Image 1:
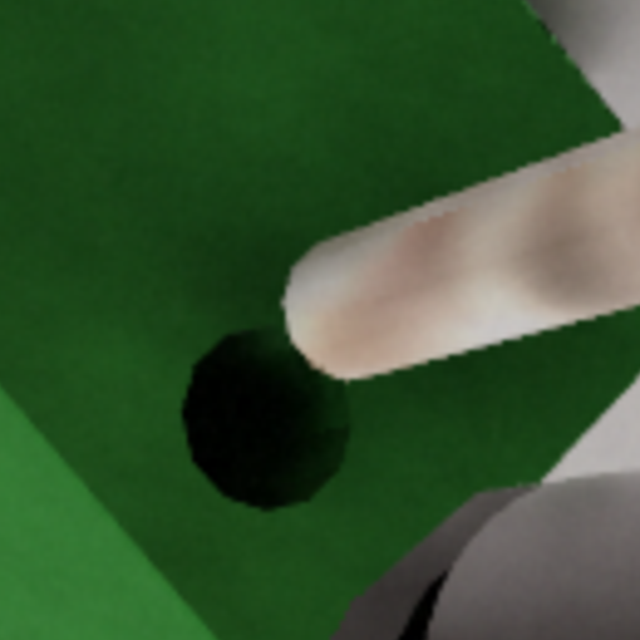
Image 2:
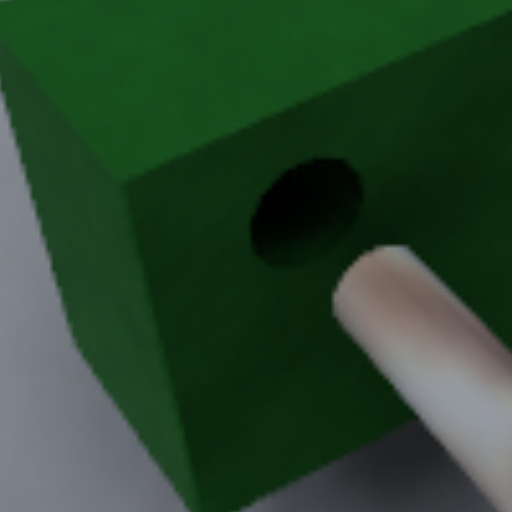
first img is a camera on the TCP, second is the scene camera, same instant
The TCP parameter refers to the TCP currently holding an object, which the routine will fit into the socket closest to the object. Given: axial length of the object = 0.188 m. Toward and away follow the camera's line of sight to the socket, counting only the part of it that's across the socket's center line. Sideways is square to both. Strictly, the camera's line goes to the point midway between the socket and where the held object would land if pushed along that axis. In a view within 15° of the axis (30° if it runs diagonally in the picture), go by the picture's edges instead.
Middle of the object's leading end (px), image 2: [376, 286]

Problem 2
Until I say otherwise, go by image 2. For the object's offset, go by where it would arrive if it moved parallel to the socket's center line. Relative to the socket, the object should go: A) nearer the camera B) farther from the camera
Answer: A

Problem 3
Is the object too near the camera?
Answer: No

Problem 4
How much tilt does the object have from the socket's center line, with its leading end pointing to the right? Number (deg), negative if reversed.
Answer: 1
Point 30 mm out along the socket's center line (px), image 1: [528, 345]
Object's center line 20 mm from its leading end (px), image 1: [528, 252]
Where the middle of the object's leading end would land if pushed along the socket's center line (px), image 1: [301, 323]
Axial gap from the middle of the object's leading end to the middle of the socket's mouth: 5.8 mm
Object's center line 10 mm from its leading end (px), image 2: [441, 357]
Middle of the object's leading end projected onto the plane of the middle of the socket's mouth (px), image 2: [341, 249]
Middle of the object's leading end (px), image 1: [348, 309]
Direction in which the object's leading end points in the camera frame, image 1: [-0.67, 0.22, 0.71]
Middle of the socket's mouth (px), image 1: [267, 417]
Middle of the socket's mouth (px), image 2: [307, 213]

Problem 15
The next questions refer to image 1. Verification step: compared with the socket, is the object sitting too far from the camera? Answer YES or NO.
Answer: YES

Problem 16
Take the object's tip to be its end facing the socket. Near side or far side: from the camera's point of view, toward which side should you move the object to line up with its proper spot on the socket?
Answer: Near side
